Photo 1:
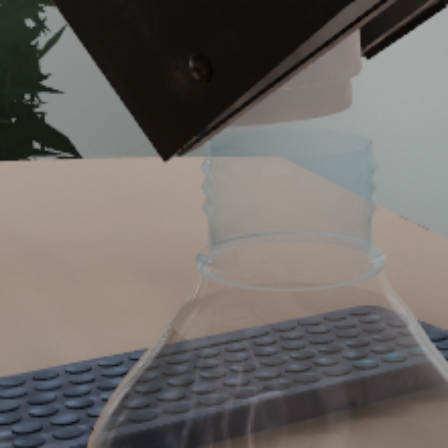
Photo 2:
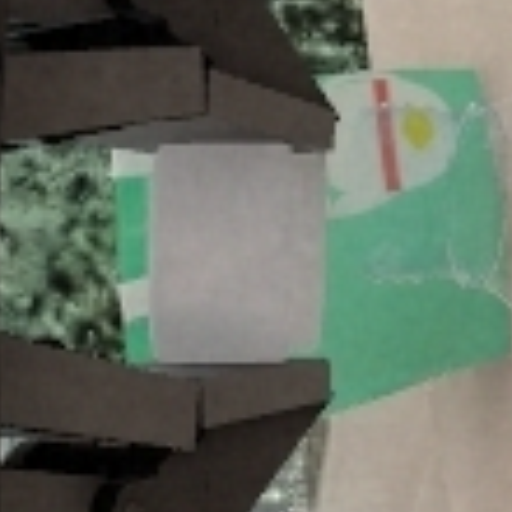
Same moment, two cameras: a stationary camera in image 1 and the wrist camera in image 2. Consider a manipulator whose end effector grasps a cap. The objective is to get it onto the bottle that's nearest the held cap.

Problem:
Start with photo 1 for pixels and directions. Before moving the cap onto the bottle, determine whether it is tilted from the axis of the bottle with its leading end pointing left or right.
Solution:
right

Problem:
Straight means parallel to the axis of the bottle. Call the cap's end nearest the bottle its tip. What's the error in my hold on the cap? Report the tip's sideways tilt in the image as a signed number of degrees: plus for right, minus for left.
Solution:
3°

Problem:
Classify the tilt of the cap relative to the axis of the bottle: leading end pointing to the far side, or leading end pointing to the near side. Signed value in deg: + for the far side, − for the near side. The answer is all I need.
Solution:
-1

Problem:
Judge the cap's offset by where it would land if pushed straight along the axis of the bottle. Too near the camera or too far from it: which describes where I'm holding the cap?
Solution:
Too near the camera.

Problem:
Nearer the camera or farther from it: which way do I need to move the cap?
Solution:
Farther from it.
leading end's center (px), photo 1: (251, 112)
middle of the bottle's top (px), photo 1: (289, 156)
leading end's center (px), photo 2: (315, 252)
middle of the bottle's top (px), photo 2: (371, 191)
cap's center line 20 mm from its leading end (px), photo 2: (183, 252)
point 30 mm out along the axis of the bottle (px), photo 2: (171, 189)
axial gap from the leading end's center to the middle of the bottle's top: 8 mm
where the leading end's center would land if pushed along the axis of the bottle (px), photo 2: (366, 252)
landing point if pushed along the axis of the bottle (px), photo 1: (252, 166)

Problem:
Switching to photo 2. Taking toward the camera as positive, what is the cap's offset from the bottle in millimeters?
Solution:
-2 mm

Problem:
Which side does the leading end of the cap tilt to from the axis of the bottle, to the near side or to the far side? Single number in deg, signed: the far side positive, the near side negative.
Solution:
-4

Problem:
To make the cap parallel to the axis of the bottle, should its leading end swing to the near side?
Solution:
no
